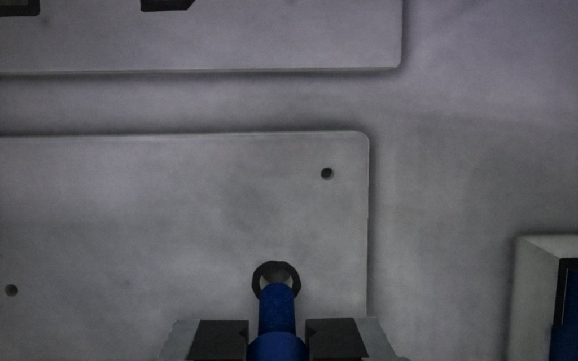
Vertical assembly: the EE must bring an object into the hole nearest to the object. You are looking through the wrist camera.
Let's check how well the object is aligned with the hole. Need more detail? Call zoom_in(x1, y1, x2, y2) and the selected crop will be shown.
zoom_in(160, 191, 330, 361)
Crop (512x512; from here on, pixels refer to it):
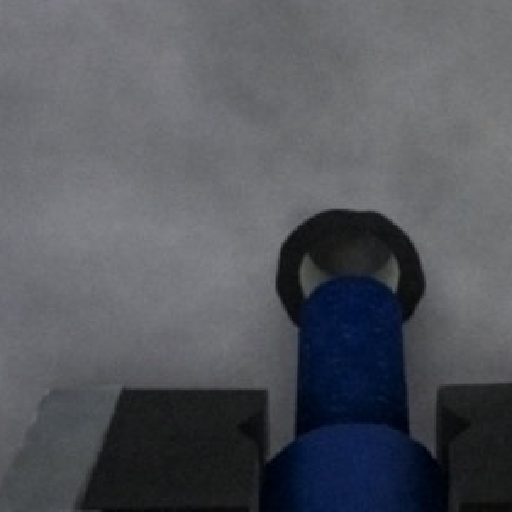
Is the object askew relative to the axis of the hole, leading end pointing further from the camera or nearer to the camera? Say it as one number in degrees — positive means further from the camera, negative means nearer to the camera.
-11
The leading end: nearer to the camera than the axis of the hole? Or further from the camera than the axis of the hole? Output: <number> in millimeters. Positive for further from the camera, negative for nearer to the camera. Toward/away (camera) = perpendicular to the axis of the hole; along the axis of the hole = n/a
-0.5
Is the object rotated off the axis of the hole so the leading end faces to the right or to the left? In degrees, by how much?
left, 1 degree
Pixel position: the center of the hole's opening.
(349, 278)
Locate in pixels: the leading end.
(350, 313)
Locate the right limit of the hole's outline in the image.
(400, 278)
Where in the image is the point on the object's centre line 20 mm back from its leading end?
(353, 497)
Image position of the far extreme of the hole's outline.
(348, 325)
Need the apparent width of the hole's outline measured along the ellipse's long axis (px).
100 px
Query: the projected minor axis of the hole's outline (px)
94 px
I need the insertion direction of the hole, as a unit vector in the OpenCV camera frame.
[-0.02, -0.17, 0.99]
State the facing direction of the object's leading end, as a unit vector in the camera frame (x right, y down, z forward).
[-0.04, -0.36, 0.93]
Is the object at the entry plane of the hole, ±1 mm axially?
no
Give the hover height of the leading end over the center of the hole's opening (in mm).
8.1 mm
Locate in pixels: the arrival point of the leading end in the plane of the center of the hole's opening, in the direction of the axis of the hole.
(351, 272)
